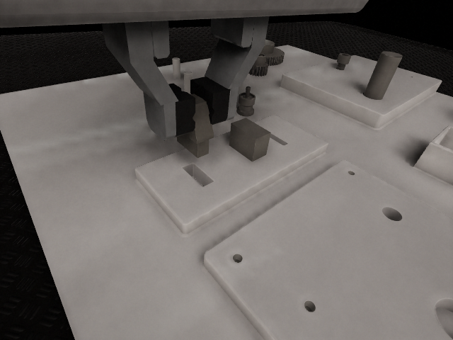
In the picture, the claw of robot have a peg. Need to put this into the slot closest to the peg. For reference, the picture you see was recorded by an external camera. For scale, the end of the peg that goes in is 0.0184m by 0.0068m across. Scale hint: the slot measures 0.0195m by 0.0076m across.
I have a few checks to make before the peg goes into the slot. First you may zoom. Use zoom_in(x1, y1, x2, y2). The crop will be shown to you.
zoom_in(130, 110, 230, 210)
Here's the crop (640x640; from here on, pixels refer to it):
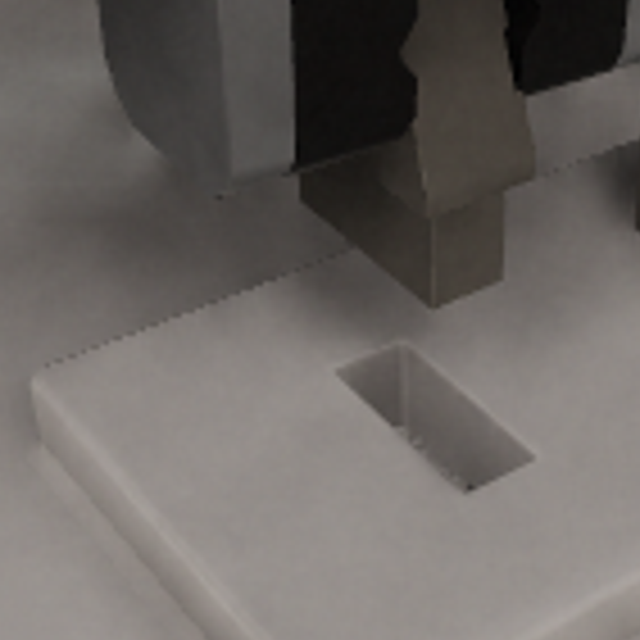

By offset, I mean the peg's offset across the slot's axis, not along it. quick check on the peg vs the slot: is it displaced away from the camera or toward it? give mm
away from the camera, 2.5 mm

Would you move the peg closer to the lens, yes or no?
Yes

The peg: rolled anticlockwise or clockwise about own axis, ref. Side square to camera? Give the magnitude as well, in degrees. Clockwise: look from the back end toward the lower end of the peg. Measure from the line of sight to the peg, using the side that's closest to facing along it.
35 deg anticlockwise

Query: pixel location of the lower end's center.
(398, 239)

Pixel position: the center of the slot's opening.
(432, 411)

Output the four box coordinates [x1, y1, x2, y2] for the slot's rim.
[331, 337, 539, 493]

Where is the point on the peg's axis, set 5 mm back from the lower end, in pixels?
(398, 185)

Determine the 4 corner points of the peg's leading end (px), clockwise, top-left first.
(299, 199), (368, 175), (503, 280), (432, 310)

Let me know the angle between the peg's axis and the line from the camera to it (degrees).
56

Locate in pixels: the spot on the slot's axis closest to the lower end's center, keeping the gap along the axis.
(432, 257)

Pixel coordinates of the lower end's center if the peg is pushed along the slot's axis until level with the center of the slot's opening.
(401, 392)

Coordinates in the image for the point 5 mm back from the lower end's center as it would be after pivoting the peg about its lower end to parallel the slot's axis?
(398, 185)
